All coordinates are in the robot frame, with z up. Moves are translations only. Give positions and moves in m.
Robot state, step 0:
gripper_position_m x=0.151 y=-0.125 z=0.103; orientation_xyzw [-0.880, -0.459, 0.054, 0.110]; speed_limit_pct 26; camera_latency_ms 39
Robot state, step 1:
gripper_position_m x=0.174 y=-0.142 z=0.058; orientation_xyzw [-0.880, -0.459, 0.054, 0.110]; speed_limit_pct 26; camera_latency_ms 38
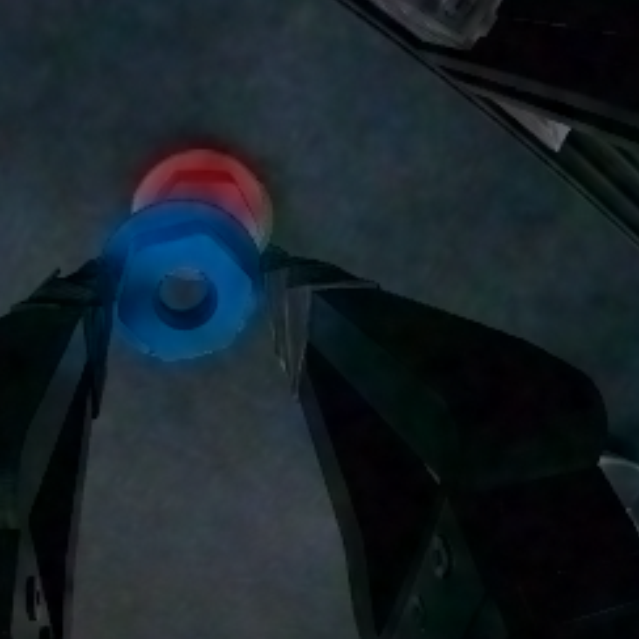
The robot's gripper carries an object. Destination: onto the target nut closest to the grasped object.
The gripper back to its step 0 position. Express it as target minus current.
x=-0.023 y=0.017 z=0.045
